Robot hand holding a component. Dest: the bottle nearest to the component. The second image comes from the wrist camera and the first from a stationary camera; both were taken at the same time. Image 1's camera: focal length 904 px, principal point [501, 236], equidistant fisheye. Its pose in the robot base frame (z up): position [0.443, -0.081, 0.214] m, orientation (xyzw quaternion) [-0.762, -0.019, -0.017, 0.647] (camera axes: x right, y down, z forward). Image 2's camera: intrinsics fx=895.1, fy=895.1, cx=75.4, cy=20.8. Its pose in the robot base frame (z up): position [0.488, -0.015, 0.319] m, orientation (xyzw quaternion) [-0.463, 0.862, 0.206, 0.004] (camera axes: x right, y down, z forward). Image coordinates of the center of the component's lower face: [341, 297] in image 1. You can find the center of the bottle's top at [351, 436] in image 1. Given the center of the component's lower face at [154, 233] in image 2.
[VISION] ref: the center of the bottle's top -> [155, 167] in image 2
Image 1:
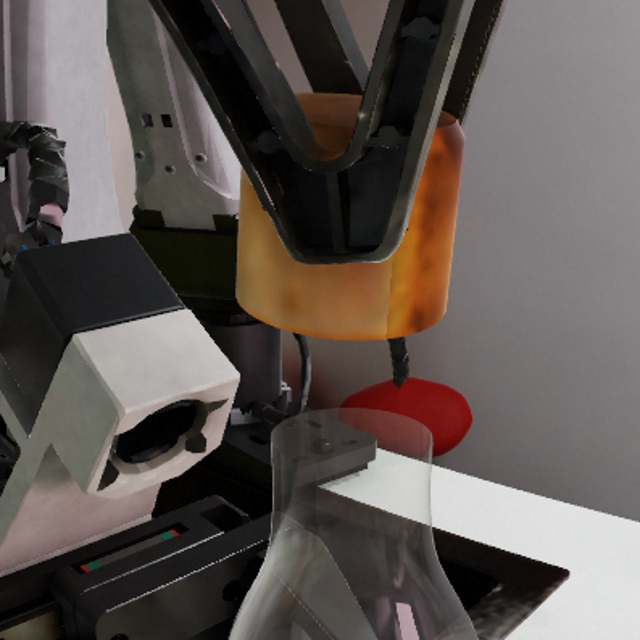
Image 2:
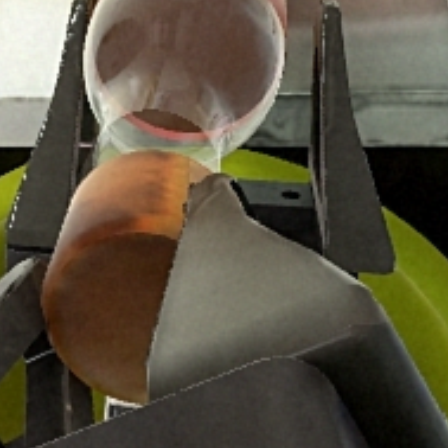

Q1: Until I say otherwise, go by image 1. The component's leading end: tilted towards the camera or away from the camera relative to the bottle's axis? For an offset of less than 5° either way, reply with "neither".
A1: away
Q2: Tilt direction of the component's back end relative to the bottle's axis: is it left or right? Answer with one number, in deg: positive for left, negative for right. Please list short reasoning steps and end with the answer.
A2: Leading end at [341, 297]
20 mm back along its center line: [351, 167]
If it were straight, that would be at [344, 164]
The difference has a component of 7.7 px right
At about 6.83 px/mm, that's 7.7 / 6.83 = 1.1 mm
Its back end leans asin(1.1 / 20) = 3° that way, so its leading end points left
Answer: -3
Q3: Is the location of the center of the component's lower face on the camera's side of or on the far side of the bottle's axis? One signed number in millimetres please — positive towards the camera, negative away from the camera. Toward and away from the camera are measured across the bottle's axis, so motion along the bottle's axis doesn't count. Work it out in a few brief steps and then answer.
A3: Image 1: leading end at [341, 297], bottle at [351, 436]
Image 2: leading end at [154, 233], bottle at [155, 167]
Let g be the gap along the axis, d the offset away from image 1's camera, and s the offset to the right in image 1
s ≈ -1.8 mm
In image 1 it looks 20.9 mm out along the axis: 0.93 g + 0.38 d = 20.9
In image 2 it looks 2.4 mm across the axis (right is positive): -0.57 d - 0.82 s = 2.4
Solving: g = 23.1 mm, d = -1.6 mm
Answer: +1.6
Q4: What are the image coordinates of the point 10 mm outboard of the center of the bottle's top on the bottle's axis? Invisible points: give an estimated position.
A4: [352, 377]
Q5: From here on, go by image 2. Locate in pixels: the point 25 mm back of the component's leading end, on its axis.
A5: [144, 307]
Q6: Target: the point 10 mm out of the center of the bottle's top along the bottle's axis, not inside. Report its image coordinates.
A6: [149, 192]
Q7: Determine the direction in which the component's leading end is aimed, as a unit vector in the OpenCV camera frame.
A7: [0.14, -0.23, 0.96]
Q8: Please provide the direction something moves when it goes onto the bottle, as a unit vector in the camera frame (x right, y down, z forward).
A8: [0.20, -0.35, 0.92]
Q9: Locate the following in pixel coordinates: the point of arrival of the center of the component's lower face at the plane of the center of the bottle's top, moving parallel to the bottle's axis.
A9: [167, 168]
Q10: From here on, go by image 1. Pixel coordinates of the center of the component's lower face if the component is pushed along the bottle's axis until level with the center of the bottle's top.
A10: [340, 440]
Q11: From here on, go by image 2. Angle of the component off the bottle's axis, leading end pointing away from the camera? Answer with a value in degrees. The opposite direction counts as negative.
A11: +8
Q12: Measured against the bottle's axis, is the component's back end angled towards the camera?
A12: yes
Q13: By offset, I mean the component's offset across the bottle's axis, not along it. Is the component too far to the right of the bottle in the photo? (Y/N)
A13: Y
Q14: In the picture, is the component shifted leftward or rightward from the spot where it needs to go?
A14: It's shifted rightward.
